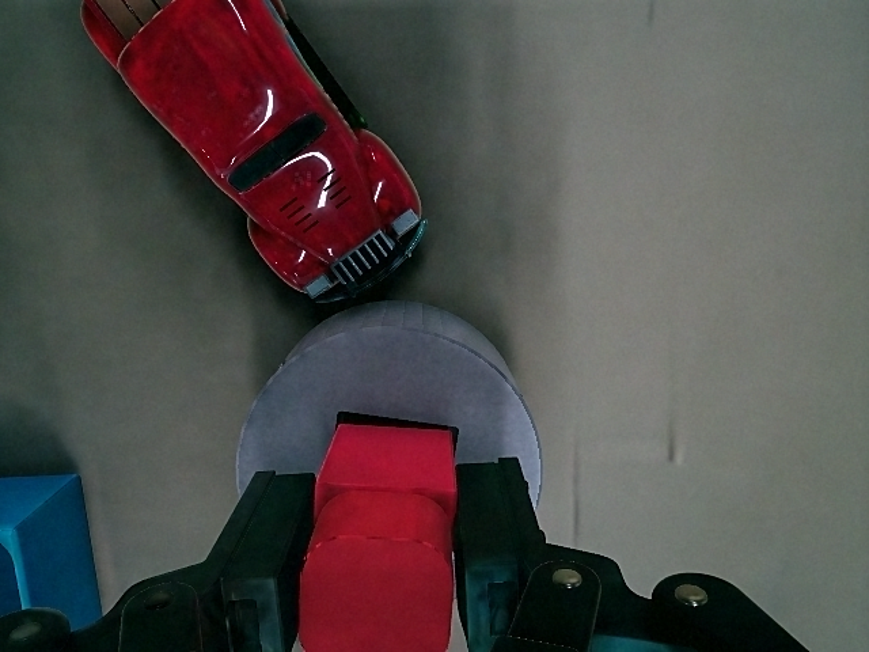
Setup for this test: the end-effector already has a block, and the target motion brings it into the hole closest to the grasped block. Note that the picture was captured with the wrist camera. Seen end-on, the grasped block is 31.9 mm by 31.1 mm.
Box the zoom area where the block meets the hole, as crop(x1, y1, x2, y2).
crop(230, 262, 620, 652)
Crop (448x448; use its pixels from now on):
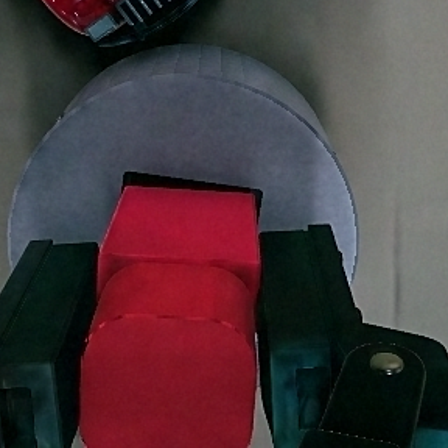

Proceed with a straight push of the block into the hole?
Not yet. Turn the block 5° clockwise, as seen from its rear end. Then slide it straight in.

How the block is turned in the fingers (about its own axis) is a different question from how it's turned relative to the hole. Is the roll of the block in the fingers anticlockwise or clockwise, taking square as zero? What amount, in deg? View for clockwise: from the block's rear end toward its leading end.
7° clockwise
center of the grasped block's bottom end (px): (186, 252)
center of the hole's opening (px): (184, 246)
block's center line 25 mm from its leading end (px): (179, 301)
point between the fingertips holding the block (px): (181, 272)
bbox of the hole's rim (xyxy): [106, 170, 263, 319]
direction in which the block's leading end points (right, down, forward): [-0.01, -0.18, 0.98]
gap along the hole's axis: 2.4 mm
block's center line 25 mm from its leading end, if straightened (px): (181, 304)
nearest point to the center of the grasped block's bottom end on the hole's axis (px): (183, 251)
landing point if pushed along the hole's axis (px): (186, 247)
